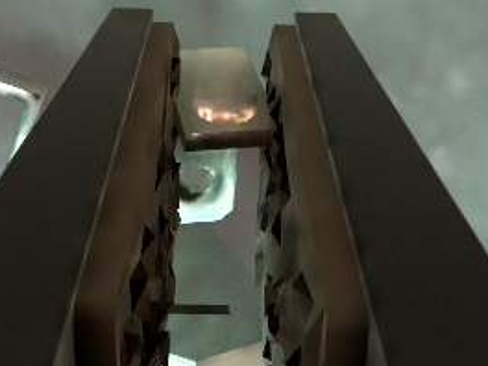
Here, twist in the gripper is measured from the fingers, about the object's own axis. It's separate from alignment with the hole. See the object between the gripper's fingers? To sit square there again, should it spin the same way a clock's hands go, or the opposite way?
It should spin the same way as a clock's hands, by 13°.

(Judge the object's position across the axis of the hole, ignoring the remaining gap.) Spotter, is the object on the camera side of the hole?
Yes

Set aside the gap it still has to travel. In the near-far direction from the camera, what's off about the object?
It's too near the camera.

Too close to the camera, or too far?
Too close.

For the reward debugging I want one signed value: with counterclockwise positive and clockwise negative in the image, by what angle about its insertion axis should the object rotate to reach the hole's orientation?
-9°

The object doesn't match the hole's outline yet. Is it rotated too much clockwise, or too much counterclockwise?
It's rotated too much counterclockwise.

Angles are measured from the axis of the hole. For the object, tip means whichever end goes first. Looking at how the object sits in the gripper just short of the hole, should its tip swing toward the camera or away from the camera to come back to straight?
Its tip should swing 20° toward the camera.
